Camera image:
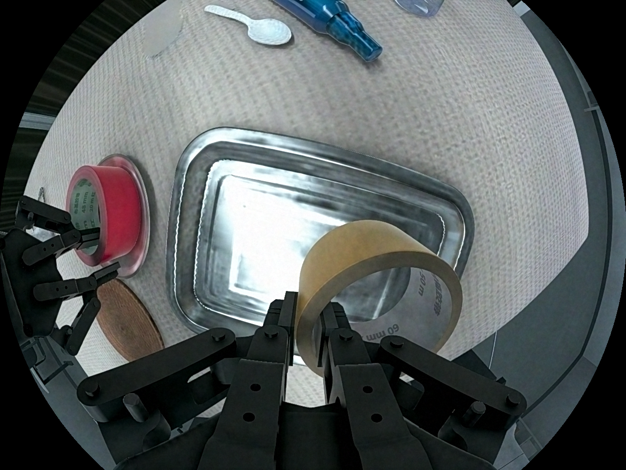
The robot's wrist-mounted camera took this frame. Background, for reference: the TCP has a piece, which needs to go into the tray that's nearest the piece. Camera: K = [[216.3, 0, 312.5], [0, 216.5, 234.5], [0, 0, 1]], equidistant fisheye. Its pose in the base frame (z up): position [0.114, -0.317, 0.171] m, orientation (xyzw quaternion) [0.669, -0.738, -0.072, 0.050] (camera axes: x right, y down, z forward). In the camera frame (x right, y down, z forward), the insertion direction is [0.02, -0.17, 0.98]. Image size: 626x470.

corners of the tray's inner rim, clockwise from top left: [194, 138], [471, 210], [406, 368], [176, 316]
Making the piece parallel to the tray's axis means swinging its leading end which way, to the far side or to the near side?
far side
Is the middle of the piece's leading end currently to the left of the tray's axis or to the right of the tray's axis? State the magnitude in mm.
right, 34 mm
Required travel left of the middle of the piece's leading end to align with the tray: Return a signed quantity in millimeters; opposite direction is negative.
34
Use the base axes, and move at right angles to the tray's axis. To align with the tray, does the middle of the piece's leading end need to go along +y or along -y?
+y
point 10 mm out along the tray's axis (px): [313, 278]
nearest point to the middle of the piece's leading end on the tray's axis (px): [313, 278]
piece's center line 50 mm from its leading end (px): [383, 327]
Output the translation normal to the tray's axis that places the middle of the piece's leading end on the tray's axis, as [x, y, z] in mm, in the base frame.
[6.4, 35.2, 0.0]
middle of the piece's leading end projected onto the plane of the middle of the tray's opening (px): [360, 277]
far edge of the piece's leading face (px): [370, 327]
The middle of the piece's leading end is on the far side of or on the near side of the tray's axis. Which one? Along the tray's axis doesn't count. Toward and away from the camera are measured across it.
far side
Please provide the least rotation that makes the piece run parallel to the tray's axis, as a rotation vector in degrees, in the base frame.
[-2, 7, 0]
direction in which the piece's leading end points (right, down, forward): [-0.03, -0.29, 0.96]
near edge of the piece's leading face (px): [351, 221]
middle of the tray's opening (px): [313, 274]
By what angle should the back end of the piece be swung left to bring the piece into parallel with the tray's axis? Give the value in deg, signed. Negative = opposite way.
1
